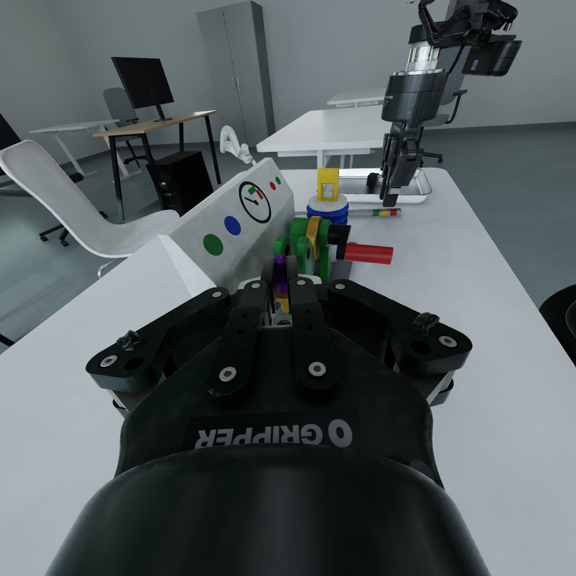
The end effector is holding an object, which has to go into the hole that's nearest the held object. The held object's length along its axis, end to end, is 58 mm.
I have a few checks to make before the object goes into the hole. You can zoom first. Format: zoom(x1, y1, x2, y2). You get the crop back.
zoom(230, 260, 330, 360)
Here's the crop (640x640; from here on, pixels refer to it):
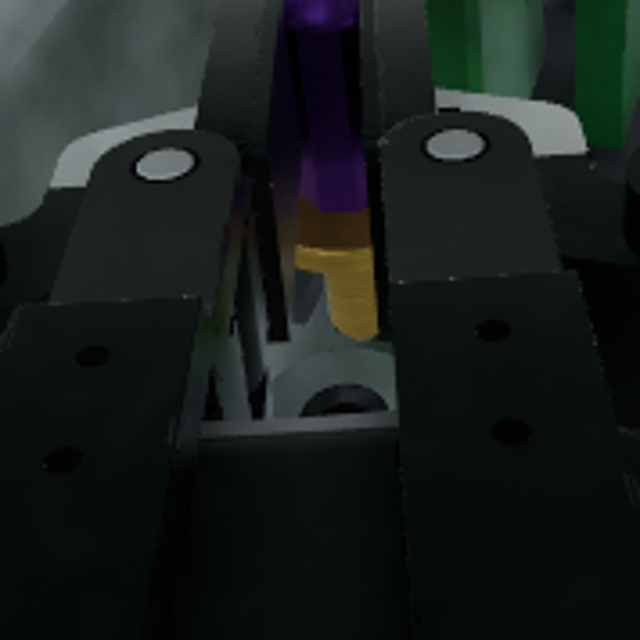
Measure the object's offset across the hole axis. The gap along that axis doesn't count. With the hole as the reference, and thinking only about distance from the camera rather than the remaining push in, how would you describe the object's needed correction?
Closer to the camera
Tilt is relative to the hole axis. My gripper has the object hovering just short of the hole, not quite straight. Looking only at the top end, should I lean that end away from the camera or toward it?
Away from the camera.
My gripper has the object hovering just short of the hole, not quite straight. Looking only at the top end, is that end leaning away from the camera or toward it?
Toward the camera.
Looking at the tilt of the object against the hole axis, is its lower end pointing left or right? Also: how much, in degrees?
1.0° left
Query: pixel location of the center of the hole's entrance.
x=344, y=420
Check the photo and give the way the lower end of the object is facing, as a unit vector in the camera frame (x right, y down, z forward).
[0.07, 0.71, 0.70]
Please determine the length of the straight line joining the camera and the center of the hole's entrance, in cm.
19.7 cm
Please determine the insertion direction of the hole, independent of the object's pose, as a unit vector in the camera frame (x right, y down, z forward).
[0.09, 0.73, 0.68]
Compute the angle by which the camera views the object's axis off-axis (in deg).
39.4
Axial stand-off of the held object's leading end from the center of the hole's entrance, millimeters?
11.4 mm
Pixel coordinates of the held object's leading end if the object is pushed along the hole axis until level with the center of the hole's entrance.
x=370, y=380
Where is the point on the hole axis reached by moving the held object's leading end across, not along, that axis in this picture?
x=334, y=366
